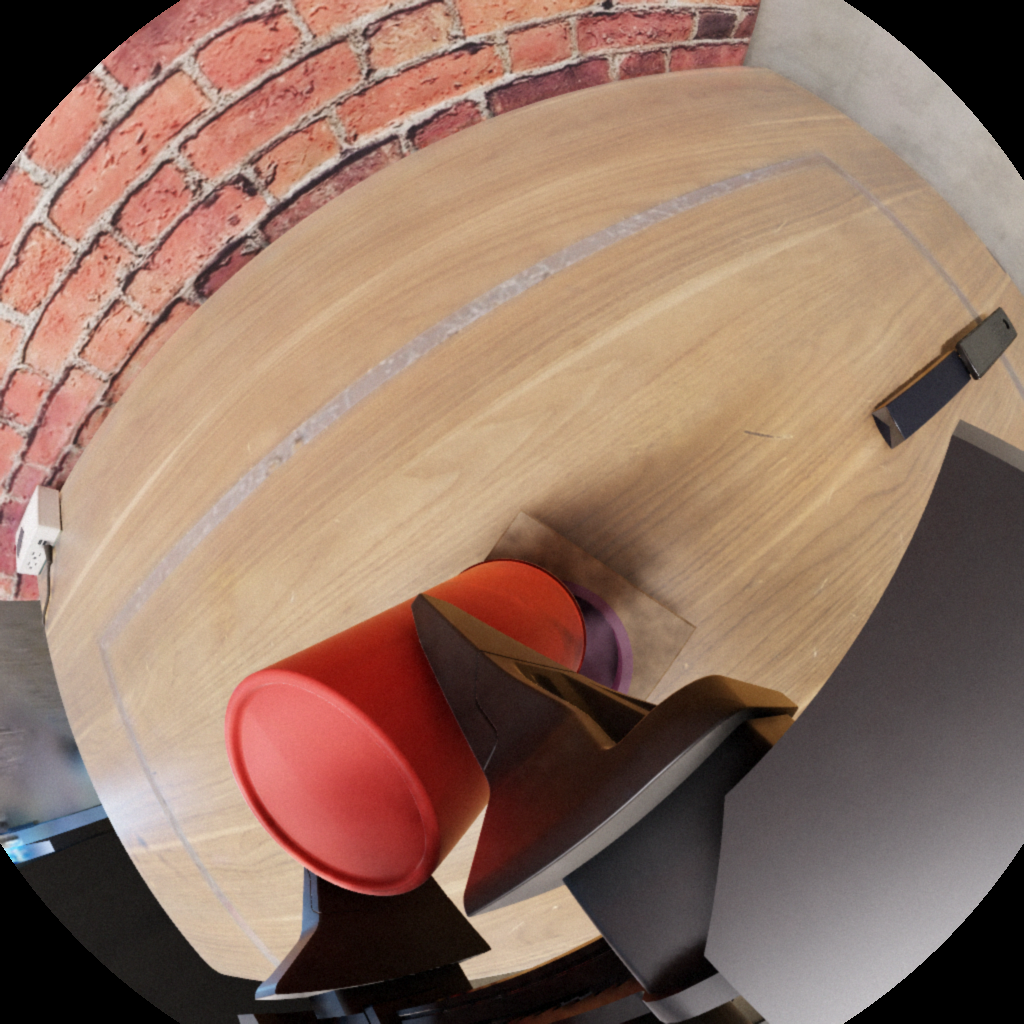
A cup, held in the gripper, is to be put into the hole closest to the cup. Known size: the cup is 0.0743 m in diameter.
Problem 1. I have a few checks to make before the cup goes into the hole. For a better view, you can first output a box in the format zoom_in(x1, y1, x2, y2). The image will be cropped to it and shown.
zoom_in(250, 380, 780, 910)
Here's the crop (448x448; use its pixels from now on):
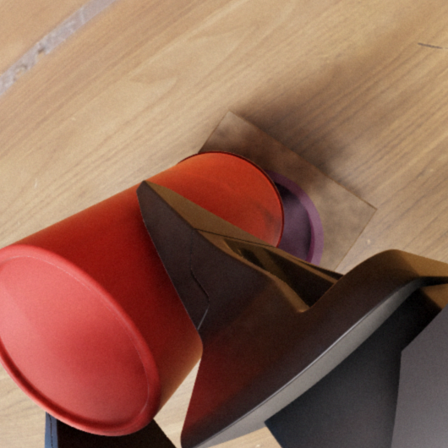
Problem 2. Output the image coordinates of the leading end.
(217, 217)
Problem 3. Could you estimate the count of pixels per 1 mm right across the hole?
1.7
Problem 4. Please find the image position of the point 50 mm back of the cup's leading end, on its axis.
(186, 244)
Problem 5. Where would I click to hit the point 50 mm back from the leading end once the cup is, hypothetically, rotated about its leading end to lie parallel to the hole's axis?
(198, 232)
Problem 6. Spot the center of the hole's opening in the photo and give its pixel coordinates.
(247, 242)
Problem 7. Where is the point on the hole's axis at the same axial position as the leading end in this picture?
(245, 247)
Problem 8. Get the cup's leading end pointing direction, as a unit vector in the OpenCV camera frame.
[0.25, 0.05, 0.97]
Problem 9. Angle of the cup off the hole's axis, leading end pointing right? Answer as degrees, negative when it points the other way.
6.0
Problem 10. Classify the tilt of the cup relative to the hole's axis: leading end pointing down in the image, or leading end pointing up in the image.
up
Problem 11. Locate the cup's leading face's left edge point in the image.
(156, 213)
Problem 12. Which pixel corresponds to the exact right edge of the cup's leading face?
(284, 219)
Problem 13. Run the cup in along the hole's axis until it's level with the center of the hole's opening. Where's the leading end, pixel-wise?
(221, 213)
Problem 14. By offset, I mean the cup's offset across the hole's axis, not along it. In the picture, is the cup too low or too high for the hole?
It's too high in the picture.
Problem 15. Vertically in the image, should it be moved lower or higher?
Lower
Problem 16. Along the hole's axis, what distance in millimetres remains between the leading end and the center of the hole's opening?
Can't tell exactly from nearly end-on: probably 0 to 22 mm. A side view would settle it.
